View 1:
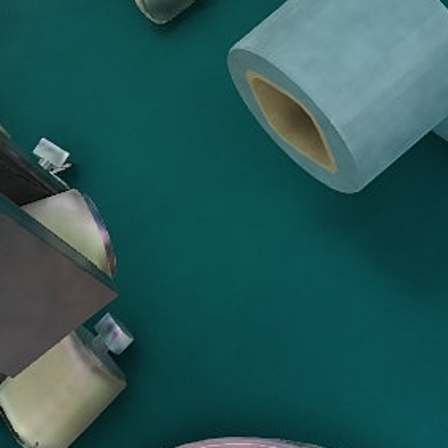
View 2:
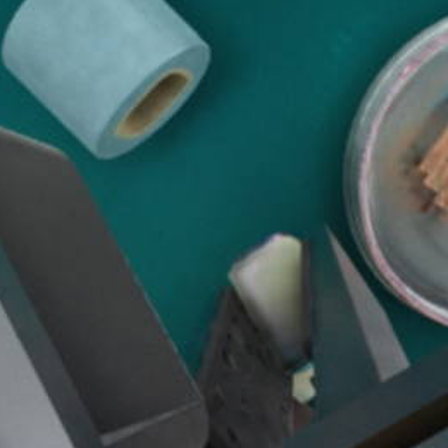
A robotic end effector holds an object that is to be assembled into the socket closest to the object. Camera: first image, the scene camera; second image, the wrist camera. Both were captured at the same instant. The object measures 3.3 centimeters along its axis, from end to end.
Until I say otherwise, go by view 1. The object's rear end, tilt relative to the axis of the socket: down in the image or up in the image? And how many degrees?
up, 20°
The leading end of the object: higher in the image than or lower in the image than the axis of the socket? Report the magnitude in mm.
higher, 6.2 mm
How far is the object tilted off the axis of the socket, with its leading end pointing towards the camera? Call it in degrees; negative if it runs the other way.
-4
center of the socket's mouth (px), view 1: [291, 121]
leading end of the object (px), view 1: [102, 233]
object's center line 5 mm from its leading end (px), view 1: [75, 243]
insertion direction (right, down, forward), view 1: [0.77, -0.64, 0.06]
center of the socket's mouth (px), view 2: [155, 104]
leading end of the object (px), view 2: [261, 250]
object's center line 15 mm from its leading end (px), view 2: [296, 312]
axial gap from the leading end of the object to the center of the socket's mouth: 37.3 mm
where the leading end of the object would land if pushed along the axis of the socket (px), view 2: [132, 122]
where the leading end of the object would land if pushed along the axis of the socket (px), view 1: [265, 96]
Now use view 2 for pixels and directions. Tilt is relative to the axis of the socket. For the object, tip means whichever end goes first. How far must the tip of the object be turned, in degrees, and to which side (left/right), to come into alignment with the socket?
14 degrees, left
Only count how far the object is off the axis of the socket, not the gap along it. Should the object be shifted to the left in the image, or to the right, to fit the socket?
It should be shifted to the right.
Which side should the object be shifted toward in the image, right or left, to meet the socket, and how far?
Right, 5.9 mm
